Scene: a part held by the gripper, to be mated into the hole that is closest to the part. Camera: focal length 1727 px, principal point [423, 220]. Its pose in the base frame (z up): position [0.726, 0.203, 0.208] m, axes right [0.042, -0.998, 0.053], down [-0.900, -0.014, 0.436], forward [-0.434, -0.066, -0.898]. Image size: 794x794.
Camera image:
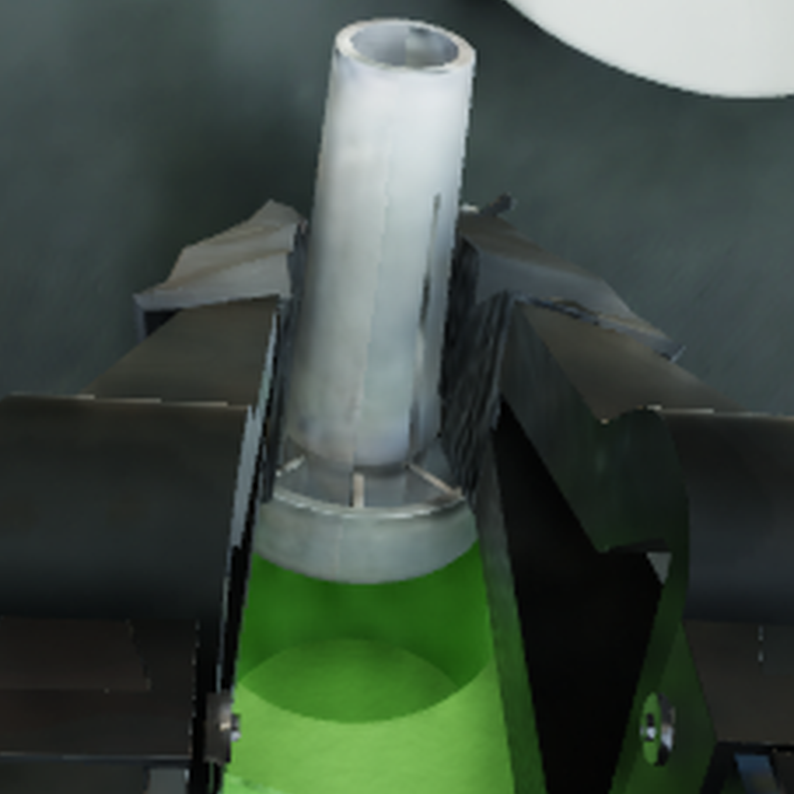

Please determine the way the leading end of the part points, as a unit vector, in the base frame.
[-1.00, 0.07, -0.05]
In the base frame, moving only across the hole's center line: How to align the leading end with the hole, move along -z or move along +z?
+z
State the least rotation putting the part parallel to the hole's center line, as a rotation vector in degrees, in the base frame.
[-1, -12, 4]
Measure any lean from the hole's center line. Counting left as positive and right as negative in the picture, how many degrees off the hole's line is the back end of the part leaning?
-4°
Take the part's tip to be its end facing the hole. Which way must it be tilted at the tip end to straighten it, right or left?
right
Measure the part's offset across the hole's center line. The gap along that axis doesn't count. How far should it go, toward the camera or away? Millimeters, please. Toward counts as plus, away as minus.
+9.9 mm
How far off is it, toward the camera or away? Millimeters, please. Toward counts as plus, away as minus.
-9.9 mm
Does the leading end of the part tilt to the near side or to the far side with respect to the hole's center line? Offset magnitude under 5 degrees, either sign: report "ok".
near side
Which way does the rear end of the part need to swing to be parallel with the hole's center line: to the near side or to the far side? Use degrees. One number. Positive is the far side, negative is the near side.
-12
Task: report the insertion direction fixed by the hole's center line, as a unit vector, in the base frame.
[-0.97, 0.00, -0.25]
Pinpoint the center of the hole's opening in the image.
[354, 586]
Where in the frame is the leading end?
[350, 497]
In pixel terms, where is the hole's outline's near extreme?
[348, 723]
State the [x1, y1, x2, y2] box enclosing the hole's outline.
[196, 468, 510, 722]
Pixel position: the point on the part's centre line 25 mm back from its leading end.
[372, 310]
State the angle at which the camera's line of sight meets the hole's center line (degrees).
38
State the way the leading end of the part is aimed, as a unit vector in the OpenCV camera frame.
[-0.12, 0.87, 0.48]
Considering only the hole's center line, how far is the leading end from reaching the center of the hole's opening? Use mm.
3.4 mm
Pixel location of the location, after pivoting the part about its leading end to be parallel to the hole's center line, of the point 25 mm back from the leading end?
[356, 339]
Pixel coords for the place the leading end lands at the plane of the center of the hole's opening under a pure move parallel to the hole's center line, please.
[349, 516]
